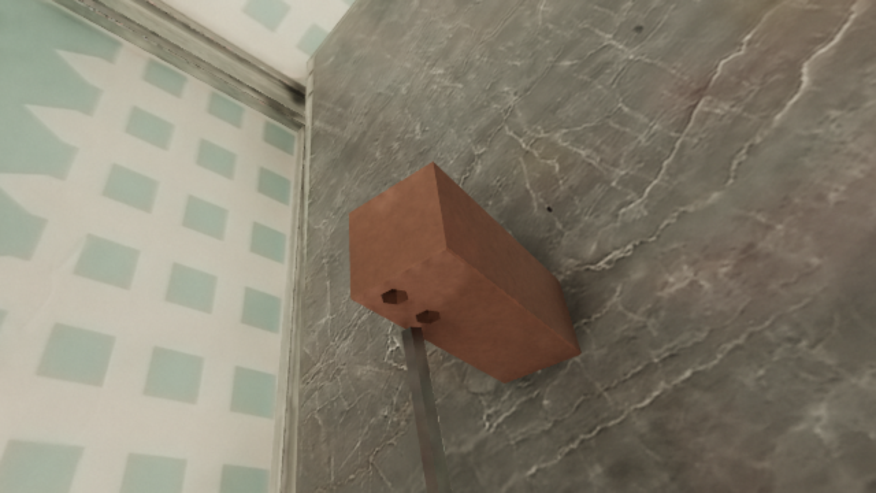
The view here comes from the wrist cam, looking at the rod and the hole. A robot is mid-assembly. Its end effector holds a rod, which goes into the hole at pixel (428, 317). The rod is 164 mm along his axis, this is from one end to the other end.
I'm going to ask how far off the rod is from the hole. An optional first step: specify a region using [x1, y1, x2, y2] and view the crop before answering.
[330, 260, 500, 430]
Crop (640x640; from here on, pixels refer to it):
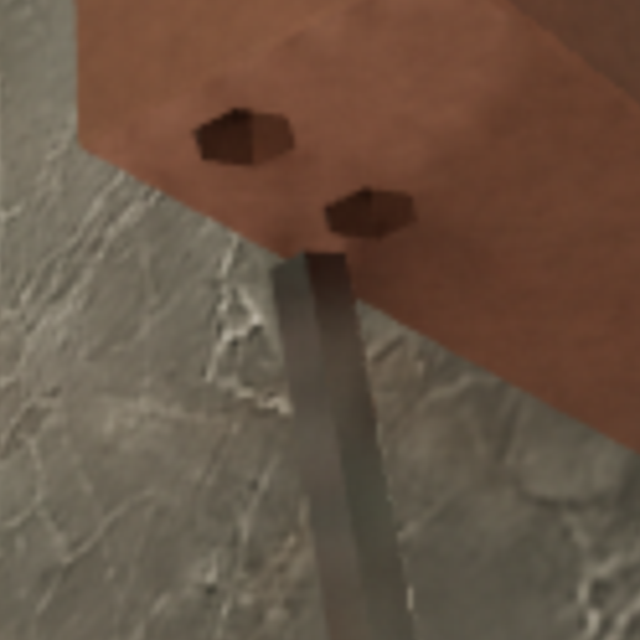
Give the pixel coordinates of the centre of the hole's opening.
(370, 214)
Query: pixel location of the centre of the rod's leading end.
(310, 271)
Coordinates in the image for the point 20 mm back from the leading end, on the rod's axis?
(367, 596)
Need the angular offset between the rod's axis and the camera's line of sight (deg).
60 deg
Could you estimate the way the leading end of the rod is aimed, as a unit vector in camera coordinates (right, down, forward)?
[-0.18, -0.77, 0.62]
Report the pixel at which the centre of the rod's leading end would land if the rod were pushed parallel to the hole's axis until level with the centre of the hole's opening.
(303, 205)
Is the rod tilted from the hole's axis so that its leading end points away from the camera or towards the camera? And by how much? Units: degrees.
away, 1 deg
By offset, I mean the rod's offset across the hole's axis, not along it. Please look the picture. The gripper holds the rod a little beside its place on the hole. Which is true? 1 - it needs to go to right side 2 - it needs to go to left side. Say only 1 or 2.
1
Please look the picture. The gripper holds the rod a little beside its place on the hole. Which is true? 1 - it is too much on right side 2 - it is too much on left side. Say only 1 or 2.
2
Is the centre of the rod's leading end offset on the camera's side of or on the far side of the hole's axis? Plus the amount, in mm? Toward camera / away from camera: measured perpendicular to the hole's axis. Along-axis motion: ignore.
camera's side, 2 mm
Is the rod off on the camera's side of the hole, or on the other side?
the camera's side
